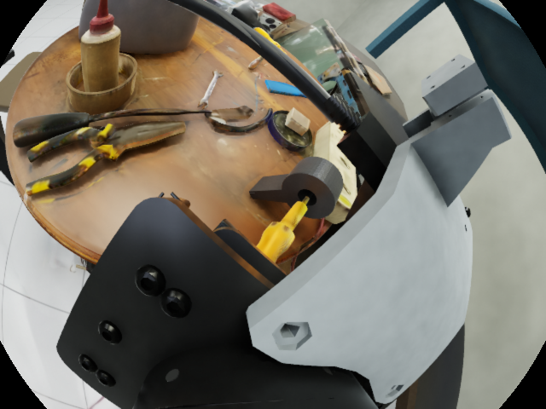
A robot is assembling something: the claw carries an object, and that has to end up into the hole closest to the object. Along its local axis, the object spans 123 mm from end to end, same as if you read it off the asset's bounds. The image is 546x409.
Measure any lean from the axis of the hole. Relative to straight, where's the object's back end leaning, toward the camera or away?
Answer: It's leaning away from the camera.
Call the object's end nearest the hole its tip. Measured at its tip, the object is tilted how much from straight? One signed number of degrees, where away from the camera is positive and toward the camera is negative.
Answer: -4°
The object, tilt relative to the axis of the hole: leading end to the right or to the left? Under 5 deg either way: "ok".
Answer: ok
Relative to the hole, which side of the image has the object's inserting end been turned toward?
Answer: Right
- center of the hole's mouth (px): [307, 197]
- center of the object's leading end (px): [307, 198]
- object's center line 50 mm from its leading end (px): [275, 241]
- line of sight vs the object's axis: 50 deg
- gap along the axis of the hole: 0.3 mm
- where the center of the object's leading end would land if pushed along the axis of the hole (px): [307, 198]
